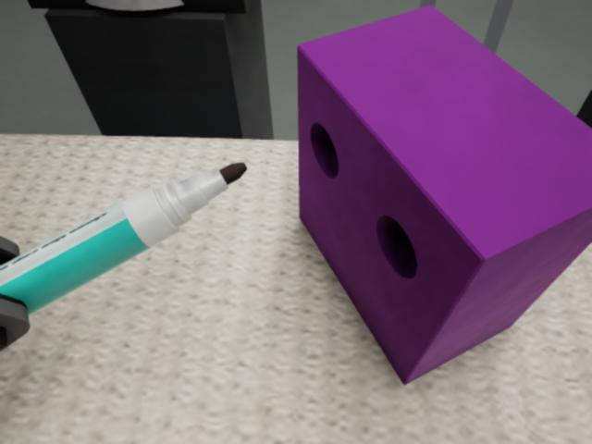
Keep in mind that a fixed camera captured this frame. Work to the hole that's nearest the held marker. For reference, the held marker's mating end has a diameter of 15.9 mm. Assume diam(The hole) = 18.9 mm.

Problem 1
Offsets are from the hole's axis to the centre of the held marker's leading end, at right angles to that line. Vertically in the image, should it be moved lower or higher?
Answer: Lower
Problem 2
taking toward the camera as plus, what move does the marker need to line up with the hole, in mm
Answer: -2.8 mm
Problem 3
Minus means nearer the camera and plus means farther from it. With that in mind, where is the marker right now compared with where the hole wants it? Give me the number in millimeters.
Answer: -2.8 mm
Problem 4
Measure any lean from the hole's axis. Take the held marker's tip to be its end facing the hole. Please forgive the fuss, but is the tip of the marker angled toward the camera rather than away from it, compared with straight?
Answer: Yes
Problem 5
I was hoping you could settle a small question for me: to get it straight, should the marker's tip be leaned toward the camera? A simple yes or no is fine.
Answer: No
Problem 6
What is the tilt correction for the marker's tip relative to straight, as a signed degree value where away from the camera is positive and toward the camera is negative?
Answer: +8°
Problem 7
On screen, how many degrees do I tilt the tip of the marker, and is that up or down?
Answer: 8°, down
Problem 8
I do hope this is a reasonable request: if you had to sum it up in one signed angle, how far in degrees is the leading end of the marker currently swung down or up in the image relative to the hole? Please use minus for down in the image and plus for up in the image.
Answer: +8°
